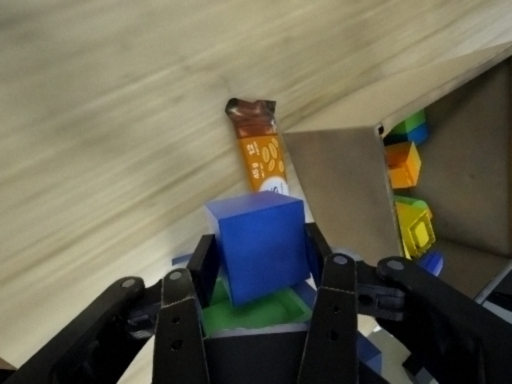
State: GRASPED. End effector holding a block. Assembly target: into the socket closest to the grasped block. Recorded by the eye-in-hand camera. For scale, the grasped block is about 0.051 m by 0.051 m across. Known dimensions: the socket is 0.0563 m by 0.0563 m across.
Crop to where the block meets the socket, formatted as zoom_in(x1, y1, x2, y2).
zoom_in(170, 114, 440, 384)
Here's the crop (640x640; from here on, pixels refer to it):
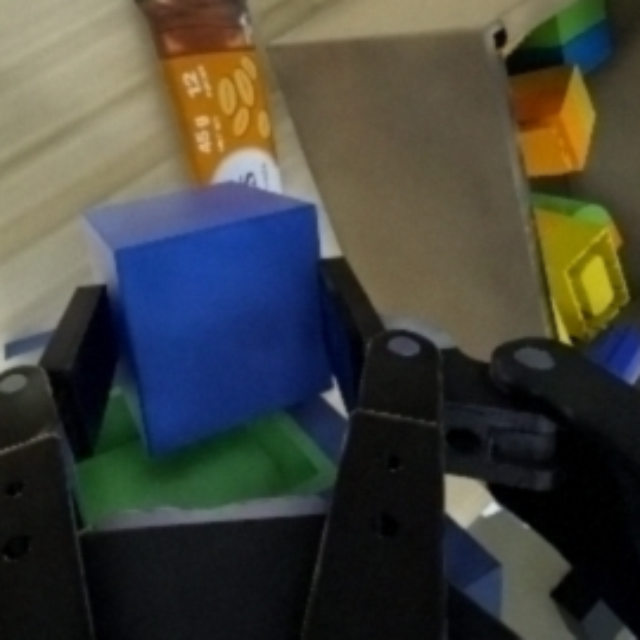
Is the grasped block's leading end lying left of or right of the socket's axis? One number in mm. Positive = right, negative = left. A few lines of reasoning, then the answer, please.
Leading end at x=211, y=375, socket at x=170, y=443
Gap along the axis ≈ 7.5 mm
Pushed straight in, it lands at x=214, y=398
Its miss has a component of 50.4 px right
Scale that way ≈ 3.58 px/mm
Offset = 50.4 / 3.58 = 14.1 mm
So: 14.1
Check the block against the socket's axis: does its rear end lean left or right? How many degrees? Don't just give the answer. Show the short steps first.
Leading end at x=211, y=375
50 mm back along its center line: x=187, y=210
If it were straight, that would be at x=188, y=213
The difference has a component of 0.7 px left
At about 3.68 px/mm, that's 0.7 / 3.68 = 0.2 mm
Its rear end leans asin(0.2 / 50) = 0° that way
So: 0°
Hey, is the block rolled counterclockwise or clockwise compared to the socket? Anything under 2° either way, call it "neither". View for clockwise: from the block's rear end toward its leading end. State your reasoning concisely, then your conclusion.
Across its leading end, its midline runs from x=126, y=404 to x=287, y=350
Matched to the socket, that would run from x=126, y=405 to x=286, y=349
So it's rolled about 1° clockwise
So: neither
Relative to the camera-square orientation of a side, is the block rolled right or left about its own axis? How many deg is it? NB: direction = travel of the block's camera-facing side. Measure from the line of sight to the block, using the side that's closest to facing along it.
17° right
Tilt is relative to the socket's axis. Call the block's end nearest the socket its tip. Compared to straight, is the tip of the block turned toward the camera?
Yes
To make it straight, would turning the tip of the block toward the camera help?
No
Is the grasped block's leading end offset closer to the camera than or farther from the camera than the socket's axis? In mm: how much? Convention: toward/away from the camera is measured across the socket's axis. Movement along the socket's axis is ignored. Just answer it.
15.0 mm farther
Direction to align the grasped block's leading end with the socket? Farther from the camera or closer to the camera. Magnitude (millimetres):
15.0 mm closer
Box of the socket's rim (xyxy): [50, 357, 321, 586]
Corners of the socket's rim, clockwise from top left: x=50, y=418, x=222, y=357, x=321, y=473, x=82, y=586
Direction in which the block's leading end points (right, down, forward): [0.14, 0.97, 0.18]
